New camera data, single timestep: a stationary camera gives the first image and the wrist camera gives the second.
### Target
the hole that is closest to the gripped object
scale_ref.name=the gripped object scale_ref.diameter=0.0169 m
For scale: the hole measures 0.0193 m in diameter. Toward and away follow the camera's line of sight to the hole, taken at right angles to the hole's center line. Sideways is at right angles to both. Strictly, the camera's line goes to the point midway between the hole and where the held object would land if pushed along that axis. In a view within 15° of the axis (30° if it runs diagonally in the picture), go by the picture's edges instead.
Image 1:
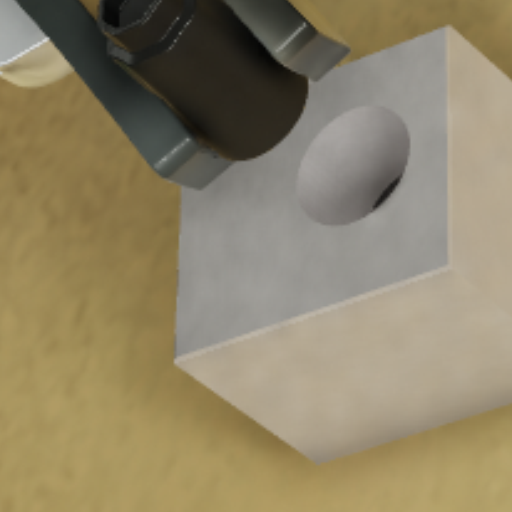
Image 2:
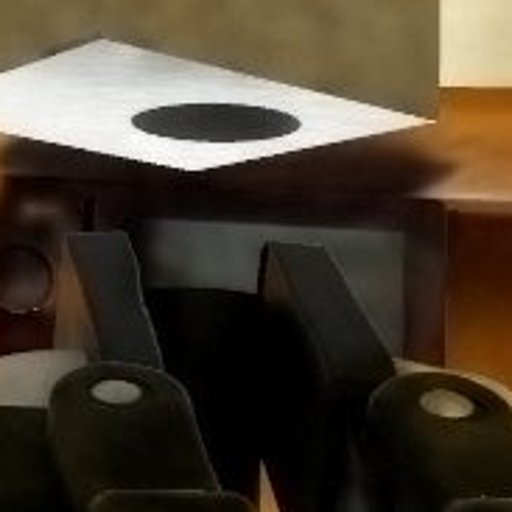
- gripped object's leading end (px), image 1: x=259, y=109
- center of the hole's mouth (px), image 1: x=352, y=165
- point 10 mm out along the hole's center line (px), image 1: x=312, y=132
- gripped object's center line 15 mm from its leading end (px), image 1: x=194, y=52
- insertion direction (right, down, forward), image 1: [0.55, 0.46, 0.69]
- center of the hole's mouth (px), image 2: x=214, y=123
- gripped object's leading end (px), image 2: x=190, y=299
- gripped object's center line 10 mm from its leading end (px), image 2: x=189, y=387
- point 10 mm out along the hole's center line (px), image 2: x=212, y=208
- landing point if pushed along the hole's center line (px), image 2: x=195, y=123
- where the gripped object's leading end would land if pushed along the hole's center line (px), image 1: x=342, y=176

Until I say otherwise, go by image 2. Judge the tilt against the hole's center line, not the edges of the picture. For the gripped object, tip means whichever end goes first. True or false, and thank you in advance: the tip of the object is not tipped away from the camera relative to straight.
False

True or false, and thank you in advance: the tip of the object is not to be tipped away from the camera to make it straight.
True
